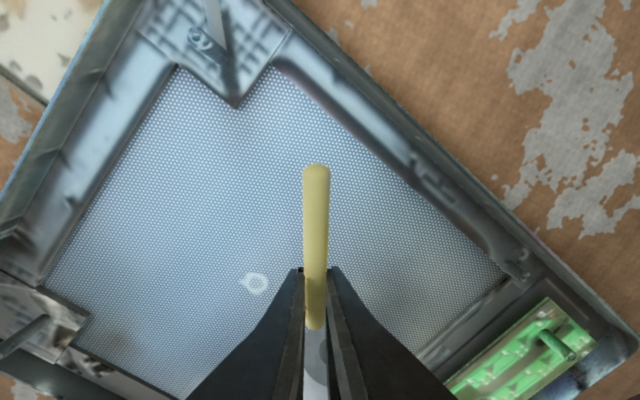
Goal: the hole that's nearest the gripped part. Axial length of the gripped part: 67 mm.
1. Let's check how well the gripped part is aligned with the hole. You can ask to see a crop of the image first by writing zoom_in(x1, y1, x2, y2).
zoom_in(240, 240, 390, 390)
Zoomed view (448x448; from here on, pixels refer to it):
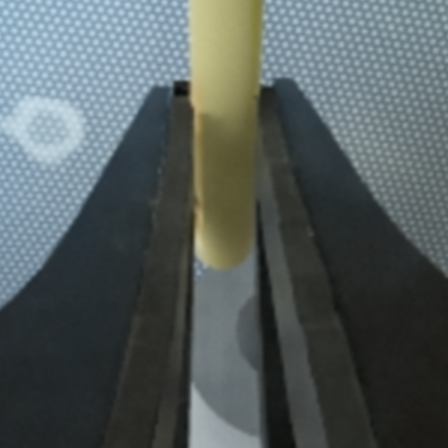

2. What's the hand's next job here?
Move the gripped part 8.3 mm right. Then push it straight in.
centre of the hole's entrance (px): (278,331)
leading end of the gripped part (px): (222,251)
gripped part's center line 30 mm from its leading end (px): (225,83)
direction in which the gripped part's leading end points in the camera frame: [-0.02, 0.88, 0.48]
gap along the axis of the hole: 19.5 mm
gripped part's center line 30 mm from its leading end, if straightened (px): (225,85)
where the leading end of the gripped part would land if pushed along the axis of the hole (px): (221,335)
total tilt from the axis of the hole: 1 degree
